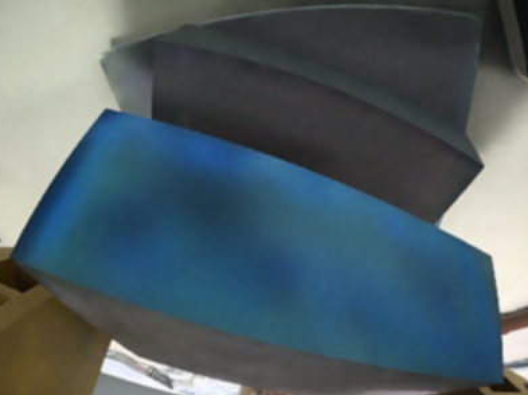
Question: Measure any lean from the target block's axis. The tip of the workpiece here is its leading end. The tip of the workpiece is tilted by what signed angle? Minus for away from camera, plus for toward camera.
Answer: +8°

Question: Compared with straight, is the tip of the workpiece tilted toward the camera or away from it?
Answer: The tip is tilted 8° toward the camera.
